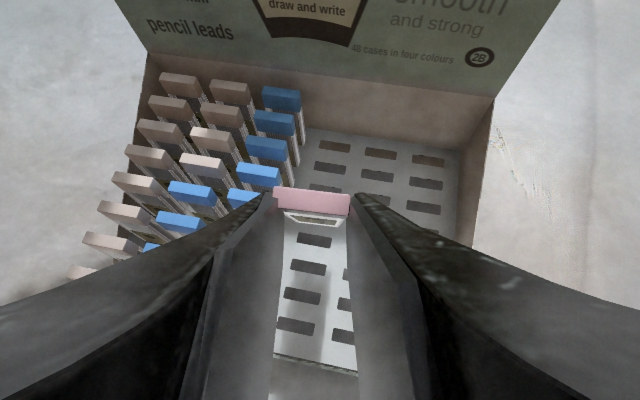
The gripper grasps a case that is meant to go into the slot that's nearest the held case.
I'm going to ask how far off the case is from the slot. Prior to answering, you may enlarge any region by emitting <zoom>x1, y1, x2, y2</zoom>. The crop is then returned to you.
<zoom>210, 80, 440, 310</zoom>
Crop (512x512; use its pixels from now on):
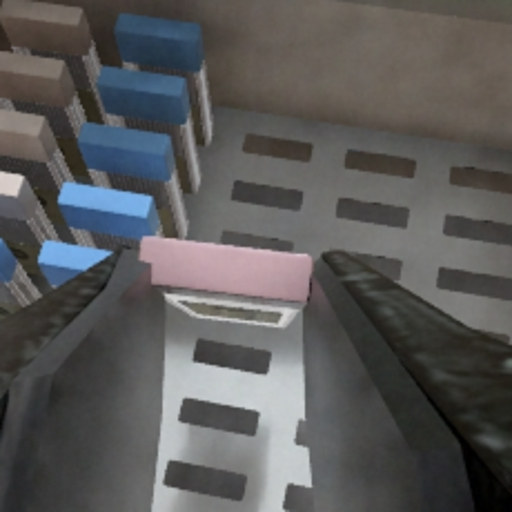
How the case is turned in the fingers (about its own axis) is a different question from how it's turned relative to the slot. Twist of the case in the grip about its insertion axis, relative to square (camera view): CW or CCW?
CW
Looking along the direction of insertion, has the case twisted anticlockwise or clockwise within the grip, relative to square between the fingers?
clockwise
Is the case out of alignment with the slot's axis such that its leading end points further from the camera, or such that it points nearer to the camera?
Further
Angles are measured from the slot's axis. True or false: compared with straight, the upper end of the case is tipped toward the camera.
True
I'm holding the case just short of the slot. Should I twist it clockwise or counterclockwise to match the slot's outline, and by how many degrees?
Clockwise, 4 degrees.
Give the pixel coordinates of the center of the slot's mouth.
(232, 356)
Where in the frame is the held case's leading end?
(241, 309)
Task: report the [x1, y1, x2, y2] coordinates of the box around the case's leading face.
[193, 289, 289, 328]
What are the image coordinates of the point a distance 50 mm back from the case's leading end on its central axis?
(232, 287)
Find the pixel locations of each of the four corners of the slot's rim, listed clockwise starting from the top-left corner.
(197, 337), (272, 351), (267, 376), (191, 361)
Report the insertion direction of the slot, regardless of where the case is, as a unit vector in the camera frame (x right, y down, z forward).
[0.04, 0.40, 0.92]
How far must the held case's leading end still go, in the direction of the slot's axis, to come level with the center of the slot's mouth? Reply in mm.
31.3 mm
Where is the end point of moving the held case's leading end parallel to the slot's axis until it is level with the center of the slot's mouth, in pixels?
(246, 357)
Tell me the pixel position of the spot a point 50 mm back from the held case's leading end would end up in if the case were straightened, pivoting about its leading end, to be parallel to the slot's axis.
(226, 180)
